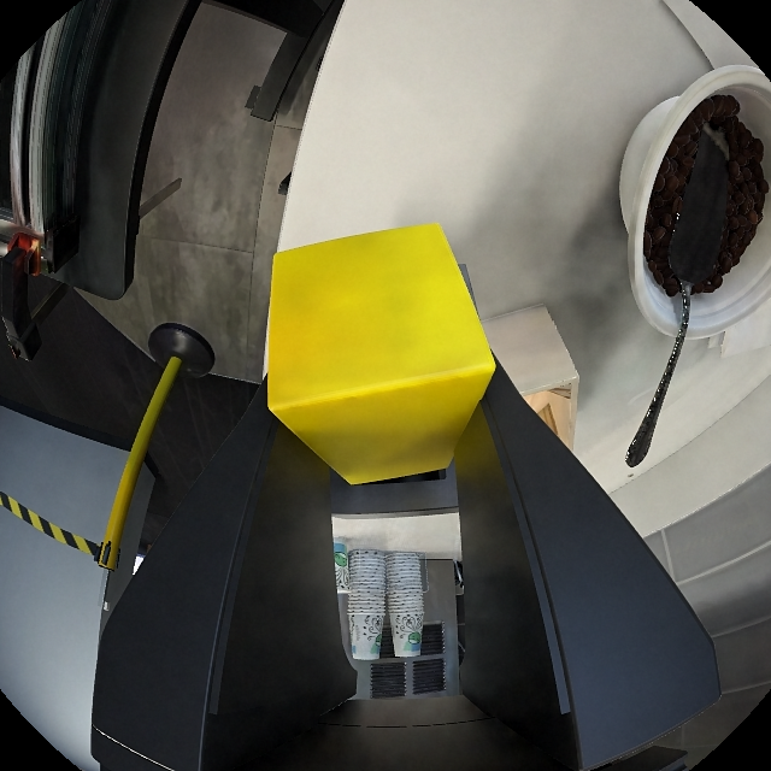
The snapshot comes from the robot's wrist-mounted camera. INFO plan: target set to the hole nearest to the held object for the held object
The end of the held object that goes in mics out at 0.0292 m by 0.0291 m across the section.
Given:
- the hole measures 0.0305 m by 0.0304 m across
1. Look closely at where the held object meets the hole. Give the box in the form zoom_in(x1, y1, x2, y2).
zoom_in(260, 200, 610, 550)
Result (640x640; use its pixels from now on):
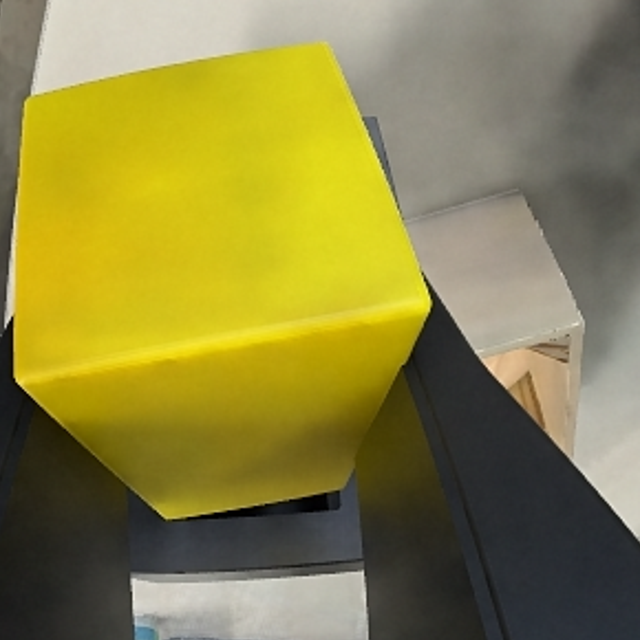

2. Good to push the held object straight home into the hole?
Not yet. Turn the held object 6° clockwise, as seen from its rear end. Then push it straight in.

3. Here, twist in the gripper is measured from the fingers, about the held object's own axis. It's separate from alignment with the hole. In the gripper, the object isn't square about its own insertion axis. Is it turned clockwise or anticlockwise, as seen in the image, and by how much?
anticlockwise, 7°

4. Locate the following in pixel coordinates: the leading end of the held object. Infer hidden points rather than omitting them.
[240, 420]

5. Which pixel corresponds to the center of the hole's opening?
[245, 430]

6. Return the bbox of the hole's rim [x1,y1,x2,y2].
[159, 344, 341, 521]

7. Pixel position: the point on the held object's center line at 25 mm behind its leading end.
[227, 360]

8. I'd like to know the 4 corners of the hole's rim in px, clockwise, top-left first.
[159, 357], [324, 344], [341, 509], [161, 521]

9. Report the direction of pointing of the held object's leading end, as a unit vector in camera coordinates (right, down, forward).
[0.09, 0.43, 0.90]

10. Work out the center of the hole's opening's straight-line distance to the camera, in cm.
10.8 cm

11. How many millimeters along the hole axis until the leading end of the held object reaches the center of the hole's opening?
7.1 mm

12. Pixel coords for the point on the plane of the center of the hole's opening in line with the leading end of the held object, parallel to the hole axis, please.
[243, 432]

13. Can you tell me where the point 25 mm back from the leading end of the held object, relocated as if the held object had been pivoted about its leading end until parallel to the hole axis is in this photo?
[227, 363]
